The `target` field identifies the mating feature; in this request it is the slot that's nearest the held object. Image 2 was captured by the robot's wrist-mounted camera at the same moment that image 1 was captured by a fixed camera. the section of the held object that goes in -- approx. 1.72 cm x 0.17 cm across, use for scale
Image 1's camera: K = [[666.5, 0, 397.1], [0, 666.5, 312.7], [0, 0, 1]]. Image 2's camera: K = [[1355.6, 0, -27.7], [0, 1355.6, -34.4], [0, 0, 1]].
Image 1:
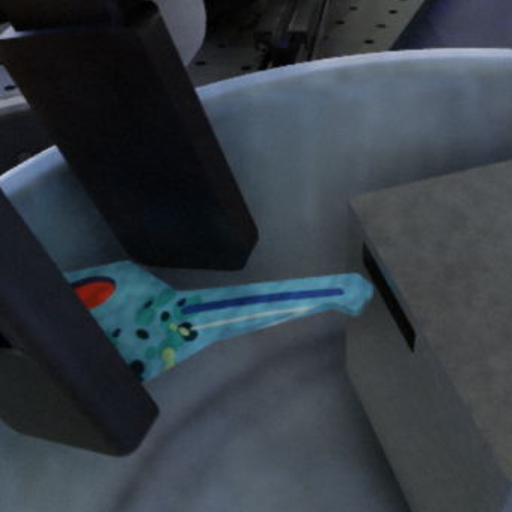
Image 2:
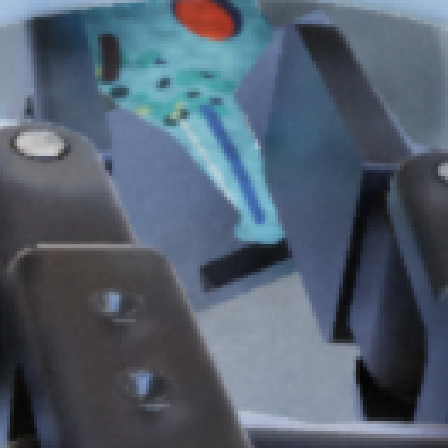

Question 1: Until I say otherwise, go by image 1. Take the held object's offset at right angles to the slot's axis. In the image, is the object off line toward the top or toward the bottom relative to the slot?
Toward the top

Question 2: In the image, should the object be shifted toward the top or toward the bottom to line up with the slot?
Toward the bottom

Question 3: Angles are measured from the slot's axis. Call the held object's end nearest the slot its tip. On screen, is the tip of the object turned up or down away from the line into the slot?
down

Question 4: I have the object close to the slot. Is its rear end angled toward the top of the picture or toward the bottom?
Top

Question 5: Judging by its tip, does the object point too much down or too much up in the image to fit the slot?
down

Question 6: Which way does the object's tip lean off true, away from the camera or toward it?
Toward

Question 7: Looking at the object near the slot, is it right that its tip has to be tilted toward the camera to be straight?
No

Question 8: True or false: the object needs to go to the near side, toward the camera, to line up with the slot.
True

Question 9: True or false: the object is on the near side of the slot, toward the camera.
False

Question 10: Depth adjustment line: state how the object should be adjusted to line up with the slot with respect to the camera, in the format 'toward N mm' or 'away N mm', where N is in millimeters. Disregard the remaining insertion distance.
toward 1.7 mm
